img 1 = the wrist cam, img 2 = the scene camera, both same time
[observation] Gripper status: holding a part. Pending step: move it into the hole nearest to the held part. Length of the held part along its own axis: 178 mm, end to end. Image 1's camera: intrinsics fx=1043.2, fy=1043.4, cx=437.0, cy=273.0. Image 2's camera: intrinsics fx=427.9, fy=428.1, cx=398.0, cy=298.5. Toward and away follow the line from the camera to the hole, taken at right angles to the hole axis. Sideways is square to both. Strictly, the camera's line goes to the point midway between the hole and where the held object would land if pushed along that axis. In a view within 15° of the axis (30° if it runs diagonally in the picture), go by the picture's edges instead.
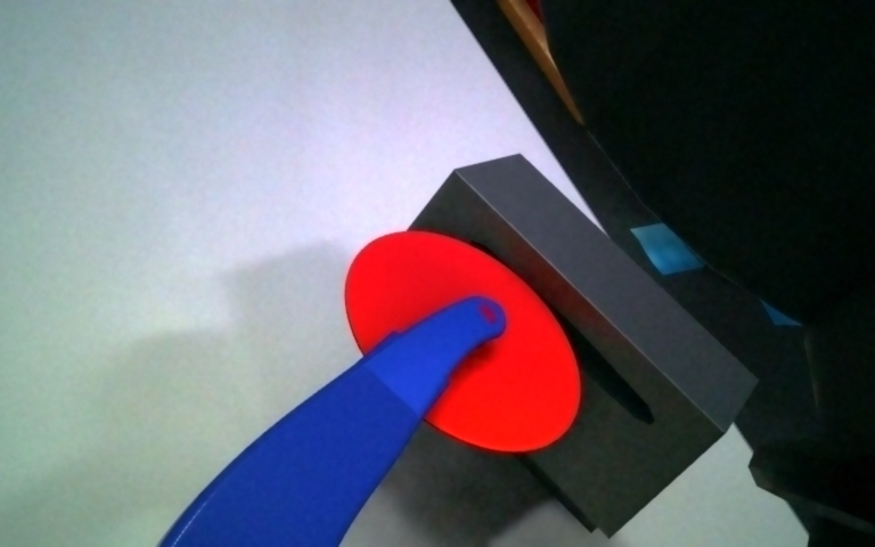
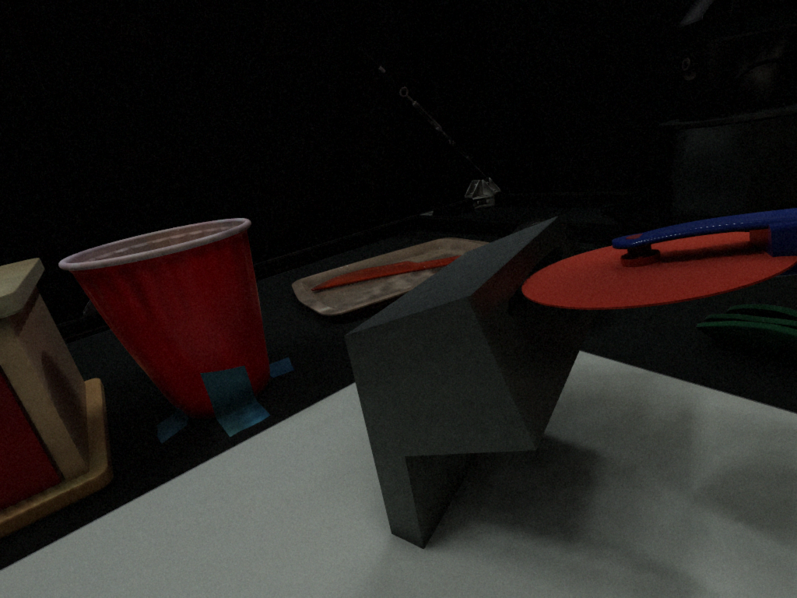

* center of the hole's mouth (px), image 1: (559, 330)
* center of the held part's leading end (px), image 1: (510, 271)
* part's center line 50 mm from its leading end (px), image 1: (433, 384)
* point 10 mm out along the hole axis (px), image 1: (544, 340)
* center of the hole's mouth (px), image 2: (539, 275)
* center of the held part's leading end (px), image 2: (522, 287)
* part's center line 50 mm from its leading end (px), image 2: (733, 251)
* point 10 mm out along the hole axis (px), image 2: (570, 266)
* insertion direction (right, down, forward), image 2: [-0.74, 0.26, 0.62]
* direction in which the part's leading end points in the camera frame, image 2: [-0.91, 0.16, 0.39]
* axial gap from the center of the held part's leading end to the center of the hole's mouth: 1.0 mm
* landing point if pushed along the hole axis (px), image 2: (518, 288)
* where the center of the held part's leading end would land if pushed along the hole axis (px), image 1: (512, 270)
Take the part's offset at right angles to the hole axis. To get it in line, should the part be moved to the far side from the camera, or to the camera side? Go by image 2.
To the far side from the camera, 18.8 mm.
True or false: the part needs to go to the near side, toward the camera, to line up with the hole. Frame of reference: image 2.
False
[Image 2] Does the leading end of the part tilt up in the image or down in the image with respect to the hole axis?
up
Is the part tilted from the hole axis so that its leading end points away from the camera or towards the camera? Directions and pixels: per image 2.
towards
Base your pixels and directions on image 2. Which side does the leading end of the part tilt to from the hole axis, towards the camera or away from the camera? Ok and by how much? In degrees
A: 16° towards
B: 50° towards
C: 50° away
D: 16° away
A
